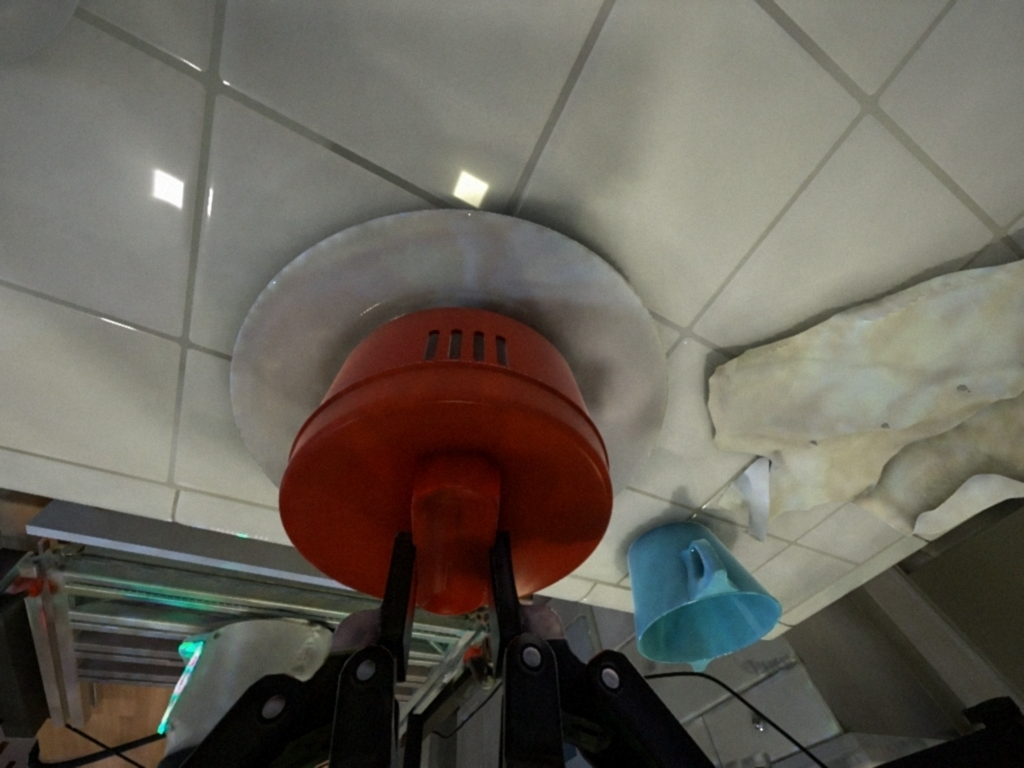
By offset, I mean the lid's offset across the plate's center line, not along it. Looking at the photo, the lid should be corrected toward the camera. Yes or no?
No
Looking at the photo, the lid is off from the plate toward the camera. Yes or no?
Yes
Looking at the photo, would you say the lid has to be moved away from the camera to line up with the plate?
Yes
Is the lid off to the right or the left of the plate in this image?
The right
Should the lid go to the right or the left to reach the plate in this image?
The left
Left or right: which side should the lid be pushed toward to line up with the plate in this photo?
left
